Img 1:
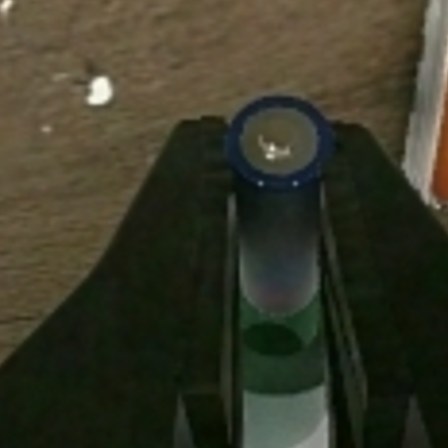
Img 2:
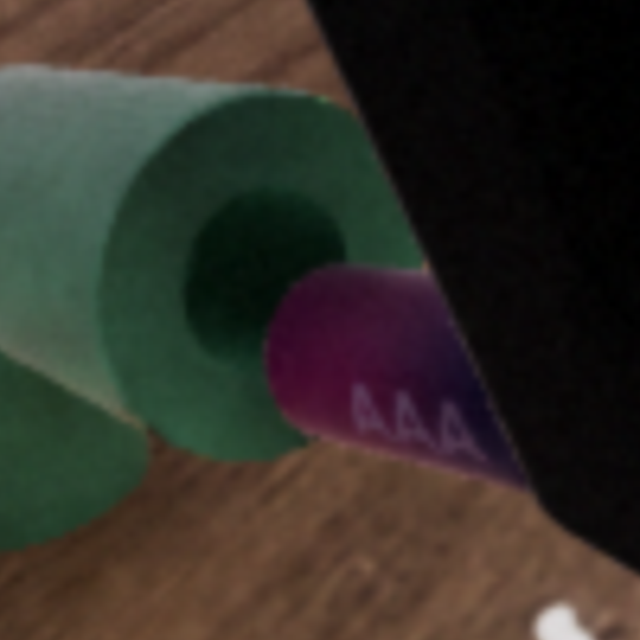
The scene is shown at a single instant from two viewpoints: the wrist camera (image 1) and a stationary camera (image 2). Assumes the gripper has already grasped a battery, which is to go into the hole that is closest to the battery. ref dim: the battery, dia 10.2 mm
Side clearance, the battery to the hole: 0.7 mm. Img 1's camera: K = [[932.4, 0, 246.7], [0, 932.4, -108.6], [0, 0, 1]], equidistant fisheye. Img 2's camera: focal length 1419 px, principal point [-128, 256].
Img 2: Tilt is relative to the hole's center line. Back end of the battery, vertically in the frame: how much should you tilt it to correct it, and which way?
7°, down
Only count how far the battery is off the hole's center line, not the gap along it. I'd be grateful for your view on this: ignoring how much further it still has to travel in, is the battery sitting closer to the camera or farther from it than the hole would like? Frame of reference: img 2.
farther
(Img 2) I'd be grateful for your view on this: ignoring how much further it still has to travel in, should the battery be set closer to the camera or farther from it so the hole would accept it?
closer
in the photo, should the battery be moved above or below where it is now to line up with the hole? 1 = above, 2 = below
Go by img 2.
1
